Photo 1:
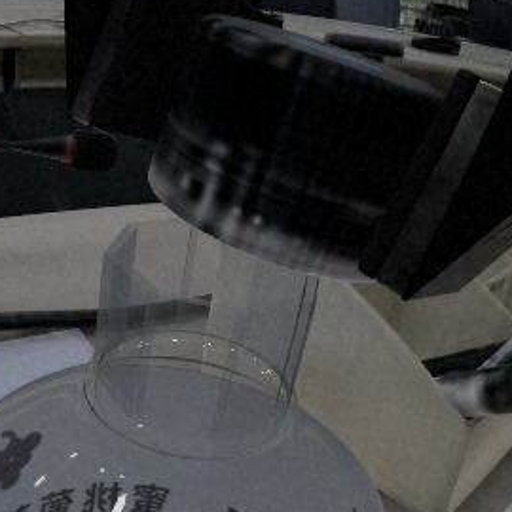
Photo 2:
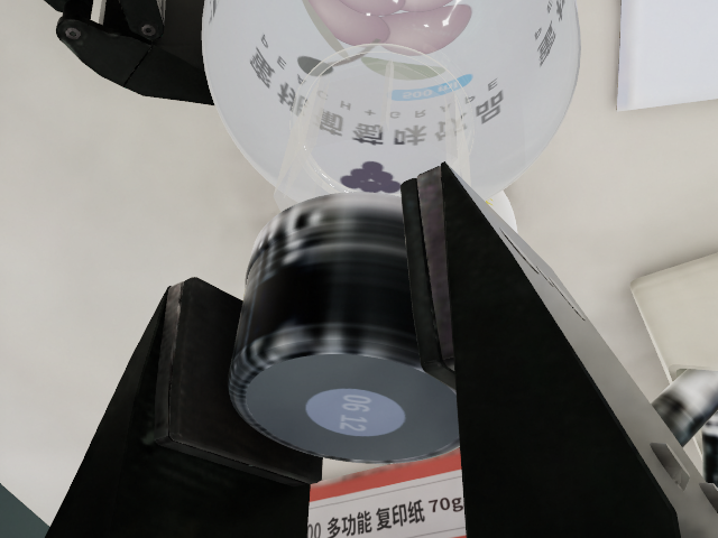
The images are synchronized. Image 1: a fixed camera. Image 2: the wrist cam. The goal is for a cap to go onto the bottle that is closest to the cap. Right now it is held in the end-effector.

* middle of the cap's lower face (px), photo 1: x=278, y=216
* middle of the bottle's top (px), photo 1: x=216, y=258
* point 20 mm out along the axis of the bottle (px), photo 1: x=242, y=91
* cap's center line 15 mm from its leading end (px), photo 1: x=319, y=96
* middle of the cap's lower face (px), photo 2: x=370, y=275
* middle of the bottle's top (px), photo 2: x=373, y=208
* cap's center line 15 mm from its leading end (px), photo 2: x=358, y=374
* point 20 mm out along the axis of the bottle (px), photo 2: x=362, y=319
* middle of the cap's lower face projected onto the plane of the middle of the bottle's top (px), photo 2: x=372, y=247
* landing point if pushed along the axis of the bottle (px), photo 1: x=269, y=260
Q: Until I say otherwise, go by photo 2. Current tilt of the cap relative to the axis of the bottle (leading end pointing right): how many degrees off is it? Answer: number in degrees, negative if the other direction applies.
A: 1.1
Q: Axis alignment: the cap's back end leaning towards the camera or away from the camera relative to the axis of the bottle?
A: away
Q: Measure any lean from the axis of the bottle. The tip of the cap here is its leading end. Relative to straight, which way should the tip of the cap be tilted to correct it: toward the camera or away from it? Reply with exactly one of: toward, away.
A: away
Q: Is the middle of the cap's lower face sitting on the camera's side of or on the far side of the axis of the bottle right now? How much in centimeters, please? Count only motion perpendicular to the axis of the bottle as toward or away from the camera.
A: 0.69 cm to the far side
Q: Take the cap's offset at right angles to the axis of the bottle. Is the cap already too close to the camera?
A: No
